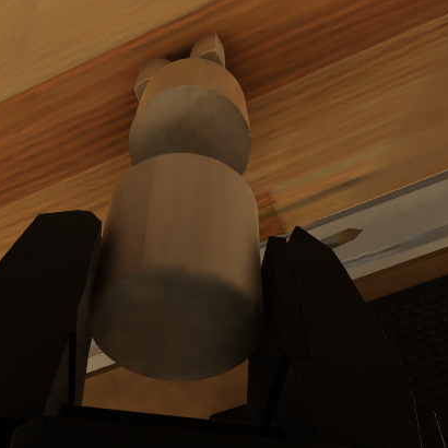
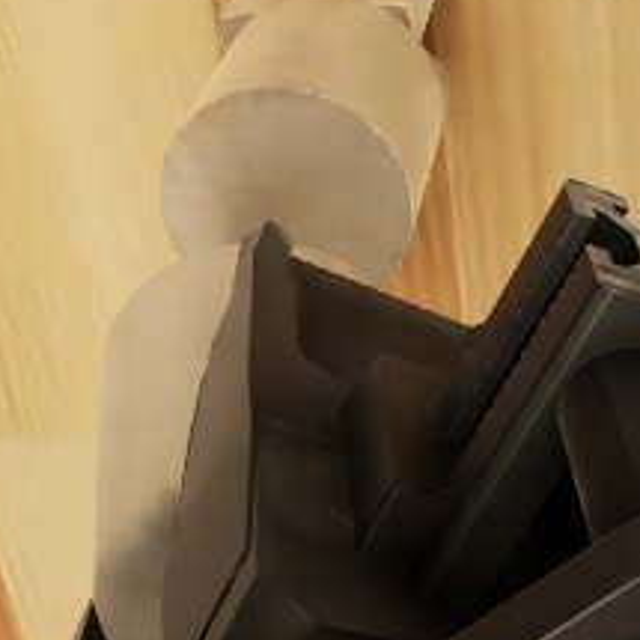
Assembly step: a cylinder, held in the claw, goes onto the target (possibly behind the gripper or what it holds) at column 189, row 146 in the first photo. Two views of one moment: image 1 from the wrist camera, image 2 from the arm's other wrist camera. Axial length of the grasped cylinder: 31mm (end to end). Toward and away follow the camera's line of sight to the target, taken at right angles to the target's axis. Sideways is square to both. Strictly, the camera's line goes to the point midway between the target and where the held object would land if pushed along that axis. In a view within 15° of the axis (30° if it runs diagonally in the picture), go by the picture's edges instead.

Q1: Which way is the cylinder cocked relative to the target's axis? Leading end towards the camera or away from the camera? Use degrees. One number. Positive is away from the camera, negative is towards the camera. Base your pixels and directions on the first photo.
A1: -16

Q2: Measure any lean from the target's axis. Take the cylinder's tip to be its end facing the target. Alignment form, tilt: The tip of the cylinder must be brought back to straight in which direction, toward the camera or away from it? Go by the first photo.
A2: The tip must be brought back 16° away from the camera.

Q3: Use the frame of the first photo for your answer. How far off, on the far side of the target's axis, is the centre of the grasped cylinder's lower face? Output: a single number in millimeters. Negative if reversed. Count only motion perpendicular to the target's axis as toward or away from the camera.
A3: 3

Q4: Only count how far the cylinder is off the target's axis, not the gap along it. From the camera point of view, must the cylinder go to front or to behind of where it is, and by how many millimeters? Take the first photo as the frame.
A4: To front, 3 mm
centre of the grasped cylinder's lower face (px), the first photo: (182, 211)
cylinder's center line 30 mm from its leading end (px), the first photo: (174, 328)
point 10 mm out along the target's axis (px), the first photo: (188, 160)
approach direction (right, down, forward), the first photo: [0.06, -0.45, 0.89]
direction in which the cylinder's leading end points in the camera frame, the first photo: [0.07, -0.68, 0.73]
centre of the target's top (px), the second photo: (284, 209)
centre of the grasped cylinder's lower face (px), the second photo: (254, 366)
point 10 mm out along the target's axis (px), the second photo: (266, 251)
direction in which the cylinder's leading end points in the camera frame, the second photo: [-0.11, -0.63, 0.77]
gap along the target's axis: 30 mm
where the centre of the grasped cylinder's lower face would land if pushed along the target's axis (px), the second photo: (311, 222)
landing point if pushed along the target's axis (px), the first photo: (187, 159)

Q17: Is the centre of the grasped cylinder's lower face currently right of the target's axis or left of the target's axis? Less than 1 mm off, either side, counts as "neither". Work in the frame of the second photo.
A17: right
